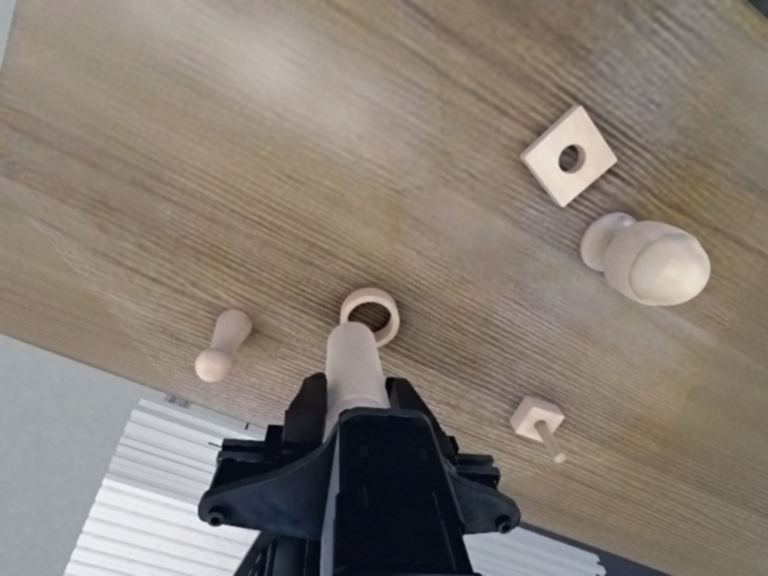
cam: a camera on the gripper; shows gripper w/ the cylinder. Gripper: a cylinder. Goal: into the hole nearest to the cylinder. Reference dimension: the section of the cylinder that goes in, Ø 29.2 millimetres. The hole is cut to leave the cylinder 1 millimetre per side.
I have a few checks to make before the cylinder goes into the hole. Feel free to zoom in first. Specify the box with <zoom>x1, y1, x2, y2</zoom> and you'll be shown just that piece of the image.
<zoom>250, 260, 470, 480</zoom>
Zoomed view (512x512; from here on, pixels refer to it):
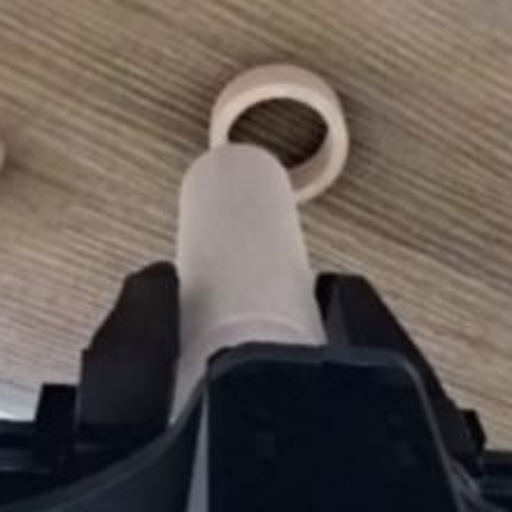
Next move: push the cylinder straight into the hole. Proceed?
No. Tilt the cylinder's tail end 8° farther from the camera, pivoting on its leading end. Shift the cylinder 13 mm right and 2 mm farther from the camera. Then push it straight in.
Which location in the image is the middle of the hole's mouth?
(279, 147)
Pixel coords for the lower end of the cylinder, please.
(236, 195)
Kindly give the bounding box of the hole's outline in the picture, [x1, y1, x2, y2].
[225, 98, 332, 193]
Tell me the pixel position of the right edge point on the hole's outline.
(333, 143)
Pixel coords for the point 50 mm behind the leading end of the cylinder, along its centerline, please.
(243, 285)
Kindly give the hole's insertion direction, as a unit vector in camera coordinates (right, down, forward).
[-0.08, -0.39, 0.92]
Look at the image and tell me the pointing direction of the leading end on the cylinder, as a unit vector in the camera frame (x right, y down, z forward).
[-0.10, -0.26, 0.96]
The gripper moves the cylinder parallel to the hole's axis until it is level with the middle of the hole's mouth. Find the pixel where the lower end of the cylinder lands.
(235, 142)
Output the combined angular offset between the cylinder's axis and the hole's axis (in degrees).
8°
